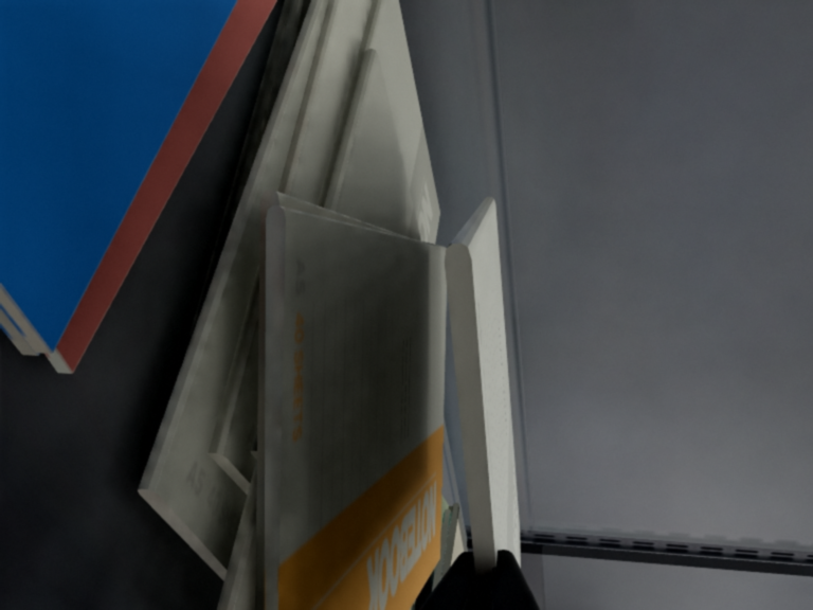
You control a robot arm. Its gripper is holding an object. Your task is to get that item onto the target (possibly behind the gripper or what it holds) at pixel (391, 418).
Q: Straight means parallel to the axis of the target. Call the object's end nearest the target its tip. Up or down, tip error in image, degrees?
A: Down 7°
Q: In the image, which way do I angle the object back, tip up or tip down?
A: Tip up
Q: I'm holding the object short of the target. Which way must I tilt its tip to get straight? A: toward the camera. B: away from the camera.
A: B
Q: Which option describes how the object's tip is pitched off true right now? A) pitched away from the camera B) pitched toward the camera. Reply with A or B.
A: B
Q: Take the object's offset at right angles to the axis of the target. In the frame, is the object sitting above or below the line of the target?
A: Below
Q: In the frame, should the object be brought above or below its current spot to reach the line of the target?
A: Above
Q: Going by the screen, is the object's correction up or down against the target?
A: The correction is up on the screen.
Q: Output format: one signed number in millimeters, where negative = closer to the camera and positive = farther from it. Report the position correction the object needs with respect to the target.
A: 24
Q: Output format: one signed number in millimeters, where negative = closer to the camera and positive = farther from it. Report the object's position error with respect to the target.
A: -24
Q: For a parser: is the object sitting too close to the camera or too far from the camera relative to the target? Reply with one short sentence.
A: It is too close to the camera.
